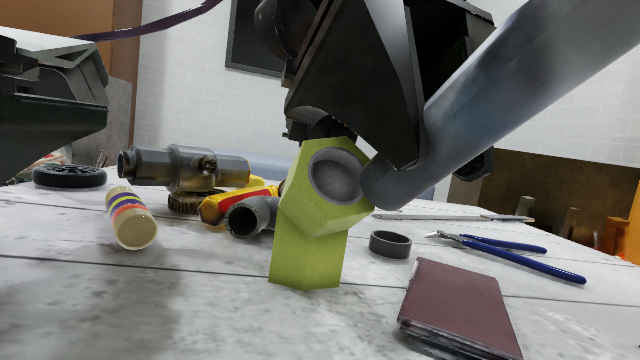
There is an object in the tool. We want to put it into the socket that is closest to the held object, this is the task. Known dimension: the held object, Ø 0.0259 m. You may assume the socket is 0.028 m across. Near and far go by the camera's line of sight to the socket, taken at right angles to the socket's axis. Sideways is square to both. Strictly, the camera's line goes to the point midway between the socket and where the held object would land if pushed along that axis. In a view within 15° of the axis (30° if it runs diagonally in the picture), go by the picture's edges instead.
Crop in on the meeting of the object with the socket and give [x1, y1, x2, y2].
[170, 10, 520, 360]
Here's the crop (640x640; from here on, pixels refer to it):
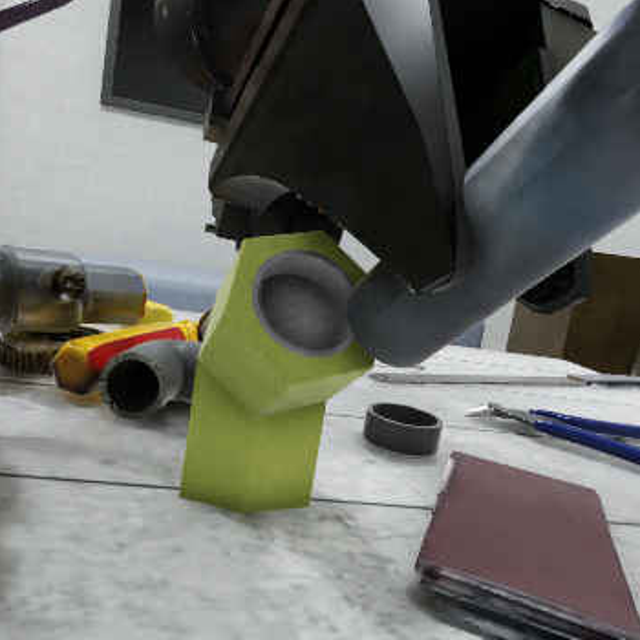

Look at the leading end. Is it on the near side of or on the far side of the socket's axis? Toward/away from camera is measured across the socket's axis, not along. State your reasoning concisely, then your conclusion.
Leading end at (389, 322), socket at (309, 301)
Gap along the axis ≈ 5.8 mm
Pushed straight in, it lands at (379, 331)
Its miss has a component of 29.3 px to the far side
Scale that way ≈ 3.09 px/mm
Offset = 29.3 / 3.09 = 9.5 mm
So: Far side

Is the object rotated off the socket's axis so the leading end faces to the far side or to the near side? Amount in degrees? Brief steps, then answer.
If it were straight, the object would be seen about 38° from end-on
It's seen about 44° from end-on
Its rear end leans 44 - 38 = 6° to the far side, so its leading end points to the near side
So: 6° to the near side

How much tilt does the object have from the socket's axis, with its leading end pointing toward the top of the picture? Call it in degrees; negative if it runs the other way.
0

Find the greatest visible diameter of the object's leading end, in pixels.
101

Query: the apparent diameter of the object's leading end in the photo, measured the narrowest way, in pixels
72

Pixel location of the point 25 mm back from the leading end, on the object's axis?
(449, 271)

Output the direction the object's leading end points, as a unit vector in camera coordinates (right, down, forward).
[-0.37, 0.47, 0.80]

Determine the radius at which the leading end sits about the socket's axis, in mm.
20.9
